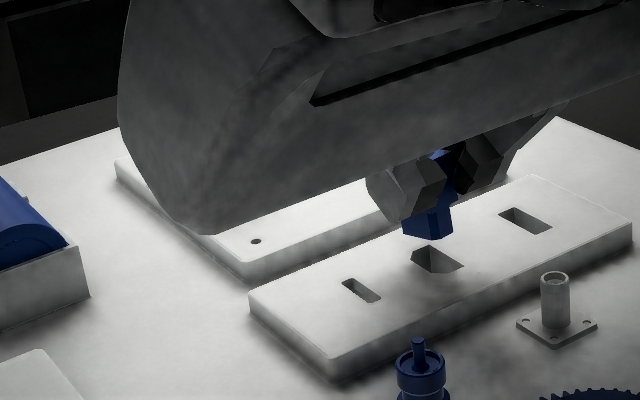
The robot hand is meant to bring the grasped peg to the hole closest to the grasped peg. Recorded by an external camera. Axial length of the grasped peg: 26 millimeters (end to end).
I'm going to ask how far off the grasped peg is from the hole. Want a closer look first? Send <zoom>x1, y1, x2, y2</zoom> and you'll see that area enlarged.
<zoom>350, 180, 480, 310</zoom>
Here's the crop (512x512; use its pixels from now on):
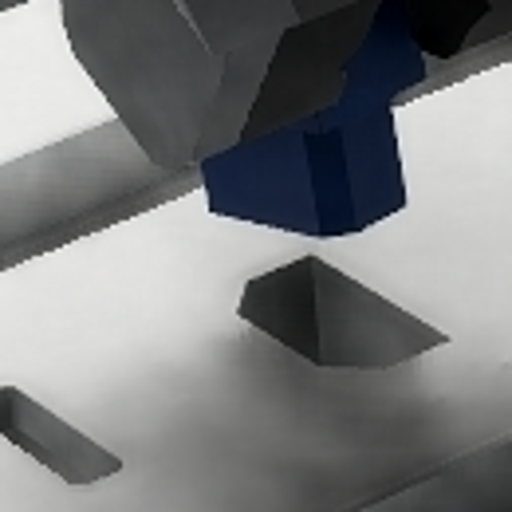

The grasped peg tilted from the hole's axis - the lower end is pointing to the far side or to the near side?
Near side

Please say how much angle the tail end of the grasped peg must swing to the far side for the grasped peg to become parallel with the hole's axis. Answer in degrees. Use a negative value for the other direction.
-7

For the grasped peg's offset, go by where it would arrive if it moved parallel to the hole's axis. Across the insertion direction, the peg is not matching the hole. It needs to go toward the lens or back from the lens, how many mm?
Toward the lens, 1.4 mm.

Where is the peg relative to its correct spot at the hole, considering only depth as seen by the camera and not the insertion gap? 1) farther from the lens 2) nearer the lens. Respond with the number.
1

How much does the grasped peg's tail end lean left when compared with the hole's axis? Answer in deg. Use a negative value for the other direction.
4

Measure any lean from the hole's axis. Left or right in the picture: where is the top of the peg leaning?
Left

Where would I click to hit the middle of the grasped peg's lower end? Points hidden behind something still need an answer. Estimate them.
[299, 206]

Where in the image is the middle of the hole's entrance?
[329, 316]

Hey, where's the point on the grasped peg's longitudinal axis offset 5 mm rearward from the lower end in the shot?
[289, 149]

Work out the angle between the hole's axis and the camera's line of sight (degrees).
60 deg

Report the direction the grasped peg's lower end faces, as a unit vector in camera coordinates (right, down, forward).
[0.18, 0.92, 0.34]

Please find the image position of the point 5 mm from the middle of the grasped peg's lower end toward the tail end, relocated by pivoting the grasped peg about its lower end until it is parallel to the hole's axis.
[294, 151]

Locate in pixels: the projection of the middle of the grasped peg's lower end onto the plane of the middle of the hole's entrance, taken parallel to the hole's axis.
[308, 309]
